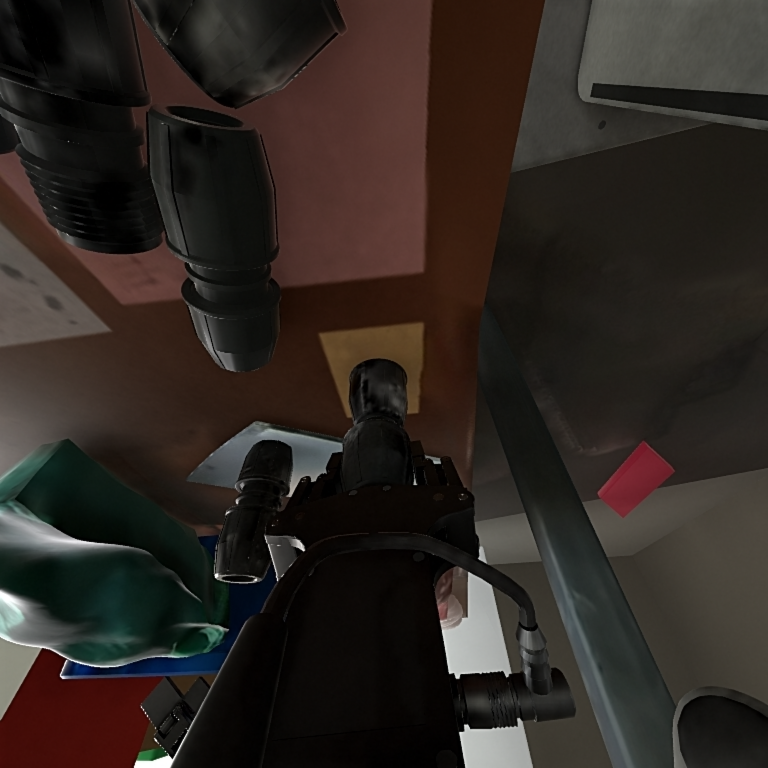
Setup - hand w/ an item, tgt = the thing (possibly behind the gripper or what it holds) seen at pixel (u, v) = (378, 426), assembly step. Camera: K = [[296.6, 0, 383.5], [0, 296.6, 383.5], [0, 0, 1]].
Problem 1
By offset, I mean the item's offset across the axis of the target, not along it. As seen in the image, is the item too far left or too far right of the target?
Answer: Too far left
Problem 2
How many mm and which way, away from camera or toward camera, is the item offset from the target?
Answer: 3.9 mm away from the camera.
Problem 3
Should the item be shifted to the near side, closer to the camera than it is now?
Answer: Yes
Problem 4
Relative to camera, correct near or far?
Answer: Near
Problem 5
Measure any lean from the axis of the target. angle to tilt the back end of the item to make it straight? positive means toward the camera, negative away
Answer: -18°
